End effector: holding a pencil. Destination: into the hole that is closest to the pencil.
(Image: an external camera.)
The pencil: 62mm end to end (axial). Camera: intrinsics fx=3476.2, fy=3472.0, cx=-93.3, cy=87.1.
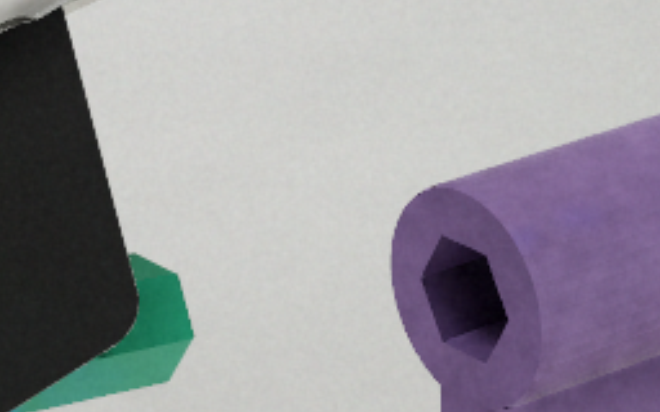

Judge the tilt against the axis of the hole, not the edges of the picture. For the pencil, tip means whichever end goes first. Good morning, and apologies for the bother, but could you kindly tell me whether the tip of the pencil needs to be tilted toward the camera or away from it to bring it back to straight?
Toward
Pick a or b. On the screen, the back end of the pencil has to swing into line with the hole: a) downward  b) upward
a
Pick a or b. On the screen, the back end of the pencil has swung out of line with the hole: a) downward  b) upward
b
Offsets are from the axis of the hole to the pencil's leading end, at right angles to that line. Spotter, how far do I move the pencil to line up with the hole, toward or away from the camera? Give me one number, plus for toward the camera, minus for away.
-6.1 mm
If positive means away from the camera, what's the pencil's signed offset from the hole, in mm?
-6.1 mm
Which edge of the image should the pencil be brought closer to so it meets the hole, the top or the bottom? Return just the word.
bottom
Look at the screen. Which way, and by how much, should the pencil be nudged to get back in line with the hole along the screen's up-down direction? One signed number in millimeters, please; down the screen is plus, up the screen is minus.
+5.2 mm
